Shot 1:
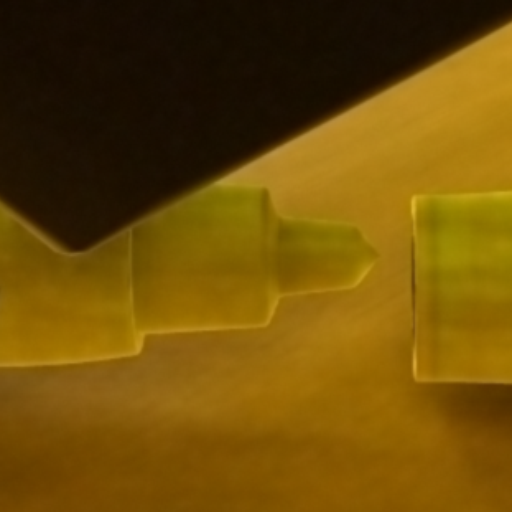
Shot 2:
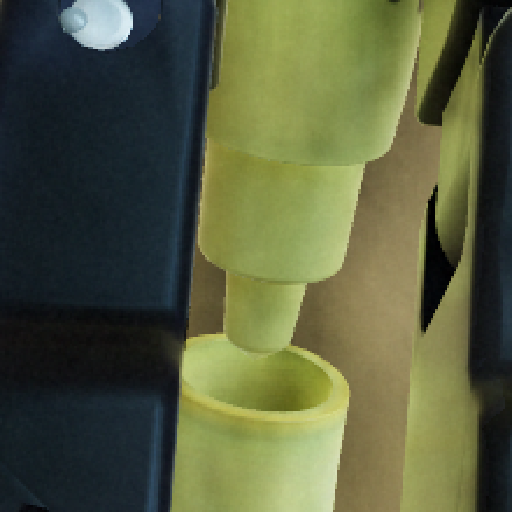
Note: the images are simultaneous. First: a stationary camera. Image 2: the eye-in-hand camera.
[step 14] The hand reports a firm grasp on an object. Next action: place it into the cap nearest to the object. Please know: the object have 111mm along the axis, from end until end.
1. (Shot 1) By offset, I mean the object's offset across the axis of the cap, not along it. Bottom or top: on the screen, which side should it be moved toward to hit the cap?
bottom

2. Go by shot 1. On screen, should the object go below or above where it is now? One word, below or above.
below

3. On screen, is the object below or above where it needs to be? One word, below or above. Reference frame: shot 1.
above

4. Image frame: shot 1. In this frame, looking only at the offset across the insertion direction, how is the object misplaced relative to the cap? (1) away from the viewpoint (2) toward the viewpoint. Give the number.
2

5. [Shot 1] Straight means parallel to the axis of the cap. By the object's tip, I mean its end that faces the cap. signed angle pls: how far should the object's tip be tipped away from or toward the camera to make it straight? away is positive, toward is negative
-2°

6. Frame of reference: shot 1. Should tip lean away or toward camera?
toward

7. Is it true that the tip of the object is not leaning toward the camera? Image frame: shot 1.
Yes
